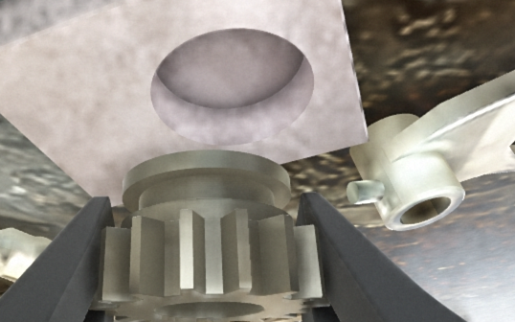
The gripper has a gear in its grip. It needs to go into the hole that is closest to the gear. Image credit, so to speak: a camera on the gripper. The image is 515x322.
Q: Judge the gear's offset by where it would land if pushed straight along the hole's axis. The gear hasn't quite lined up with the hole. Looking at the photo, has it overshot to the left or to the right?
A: It has overshot to the left.
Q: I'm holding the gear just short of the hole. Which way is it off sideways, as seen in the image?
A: Left.
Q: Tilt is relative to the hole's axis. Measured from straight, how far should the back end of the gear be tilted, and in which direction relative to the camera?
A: 11.8°, toward the camera
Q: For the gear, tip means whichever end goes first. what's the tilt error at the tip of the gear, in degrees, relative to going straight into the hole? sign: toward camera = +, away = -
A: +11.8°
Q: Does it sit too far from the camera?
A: Yes.
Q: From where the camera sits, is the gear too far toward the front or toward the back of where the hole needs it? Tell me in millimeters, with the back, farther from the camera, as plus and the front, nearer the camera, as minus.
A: +6 mm
